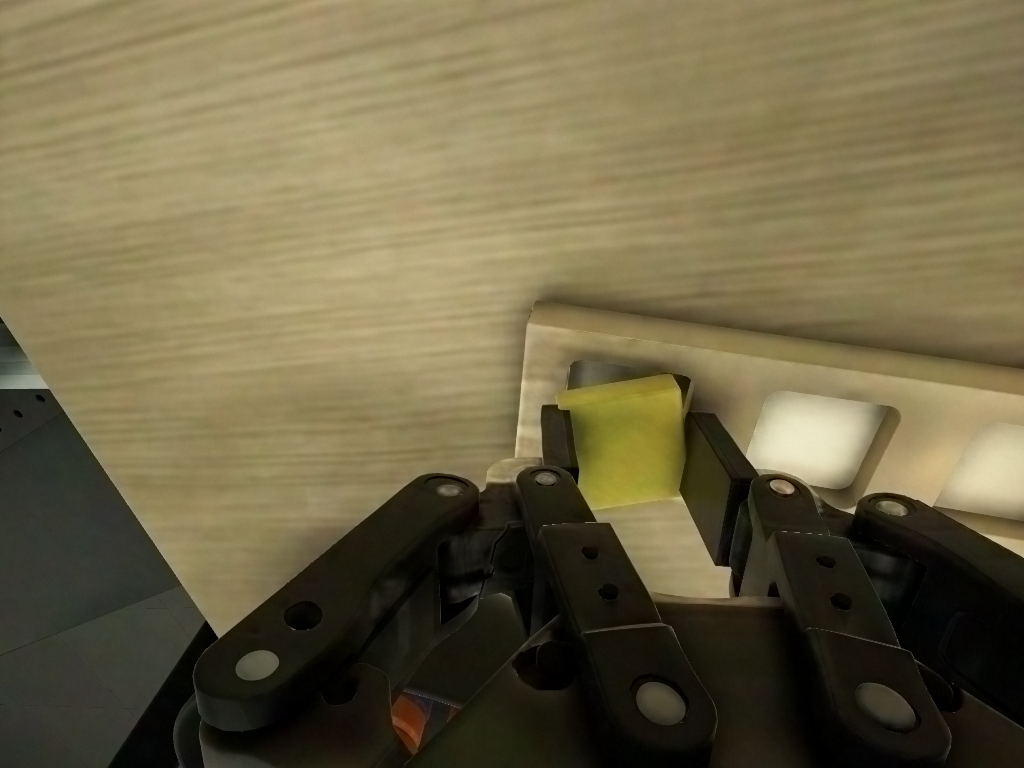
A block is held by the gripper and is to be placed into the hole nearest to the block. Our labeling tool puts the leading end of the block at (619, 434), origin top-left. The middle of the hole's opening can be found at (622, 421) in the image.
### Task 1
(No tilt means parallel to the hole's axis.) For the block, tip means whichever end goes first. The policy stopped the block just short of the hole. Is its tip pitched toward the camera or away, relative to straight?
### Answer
Its tip is pitched away from the camera.
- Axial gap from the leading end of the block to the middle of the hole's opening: 8 mm
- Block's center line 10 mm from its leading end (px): (625, 452)
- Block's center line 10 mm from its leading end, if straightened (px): (617, 458)
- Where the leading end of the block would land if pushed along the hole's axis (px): (621, 417)

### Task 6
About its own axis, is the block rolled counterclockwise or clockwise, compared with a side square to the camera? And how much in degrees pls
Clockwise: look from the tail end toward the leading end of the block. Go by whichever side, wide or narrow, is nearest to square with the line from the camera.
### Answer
9 degrees clockwise

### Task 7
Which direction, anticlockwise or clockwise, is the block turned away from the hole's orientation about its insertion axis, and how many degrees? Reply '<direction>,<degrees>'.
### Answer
anticlockwise,15

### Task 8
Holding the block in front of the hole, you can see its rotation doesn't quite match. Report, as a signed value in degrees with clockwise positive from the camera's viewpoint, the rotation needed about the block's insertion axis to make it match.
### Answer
+15 degrees

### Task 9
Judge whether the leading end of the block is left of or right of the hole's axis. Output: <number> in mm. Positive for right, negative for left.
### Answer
0

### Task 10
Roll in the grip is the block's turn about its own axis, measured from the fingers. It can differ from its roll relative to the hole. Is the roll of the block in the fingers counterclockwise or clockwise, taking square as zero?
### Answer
Counterclockwise
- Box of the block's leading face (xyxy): [554, 371, 681, 492]

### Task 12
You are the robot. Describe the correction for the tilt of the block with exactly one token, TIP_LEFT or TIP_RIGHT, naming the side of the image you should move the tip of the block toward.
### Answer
TIP_RIGHT
